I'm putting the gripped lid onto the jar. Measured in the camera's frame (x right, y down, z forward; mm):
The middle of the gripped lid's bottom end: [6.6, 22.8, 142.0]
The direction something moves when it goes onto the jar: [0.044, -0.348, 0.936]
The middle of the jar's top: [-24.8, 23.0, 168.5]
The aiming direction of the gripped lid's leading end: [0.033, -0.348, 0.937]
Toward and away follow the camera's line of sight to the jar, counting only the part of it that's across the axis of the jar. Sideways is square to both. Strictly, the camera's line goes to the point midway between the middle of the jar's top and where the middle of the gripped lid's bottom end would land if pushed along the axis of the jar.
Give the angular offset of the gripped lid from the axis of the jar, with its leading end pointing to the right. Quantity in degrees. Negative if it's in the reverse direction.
-1

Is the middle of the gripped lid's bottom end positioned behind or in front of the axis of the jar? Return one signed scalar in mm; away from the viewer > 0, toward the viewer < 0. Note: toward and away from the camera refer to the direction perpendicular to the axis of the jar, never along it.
-15.6

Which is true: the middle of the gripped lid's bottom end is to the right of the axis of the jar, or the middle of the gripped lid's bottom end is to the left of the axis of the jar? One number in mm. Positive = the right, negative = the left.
30.0

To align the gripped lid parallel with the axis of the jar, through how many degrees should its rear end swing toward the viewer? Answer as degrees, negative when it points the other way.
0
